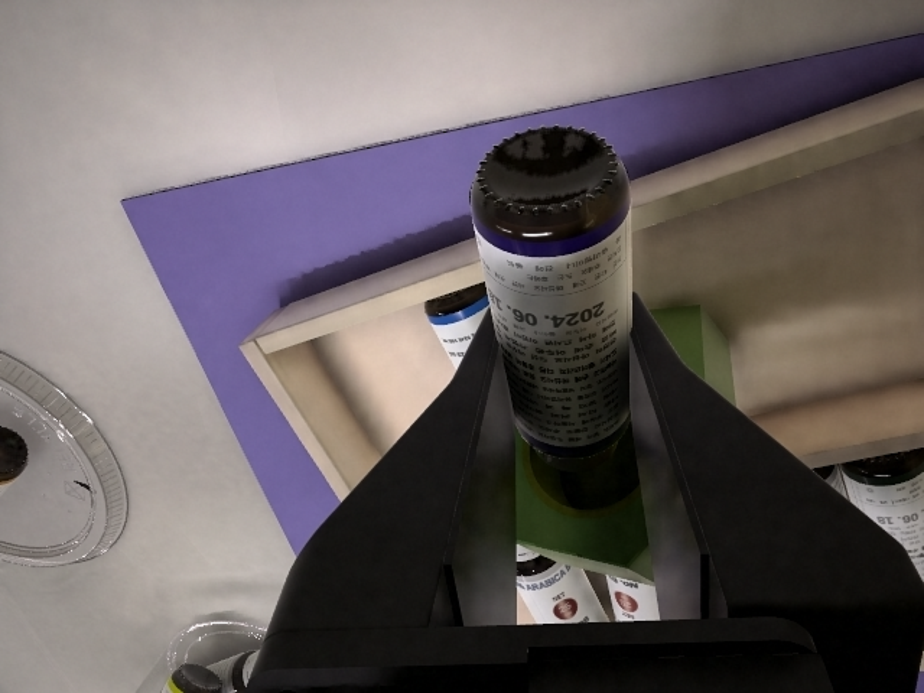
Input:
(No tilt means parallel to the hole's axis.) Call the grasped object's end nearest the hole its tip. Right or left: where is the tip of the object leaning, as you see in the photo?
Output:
left

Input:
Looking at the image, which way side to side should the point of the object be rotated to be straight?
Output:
Right

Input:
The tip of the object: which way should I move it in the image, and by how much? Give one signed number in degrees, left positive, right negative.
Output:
-18°

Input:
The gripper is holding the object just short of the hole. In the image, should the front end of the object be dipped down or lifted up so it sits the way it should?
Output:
up

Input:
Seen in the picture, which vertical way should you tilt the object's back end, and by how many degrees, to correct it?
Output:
Down, 15°

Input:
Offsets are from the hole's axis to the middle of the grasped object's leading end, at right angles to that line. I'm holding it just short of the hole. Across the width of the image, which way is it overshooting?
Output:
To the left.
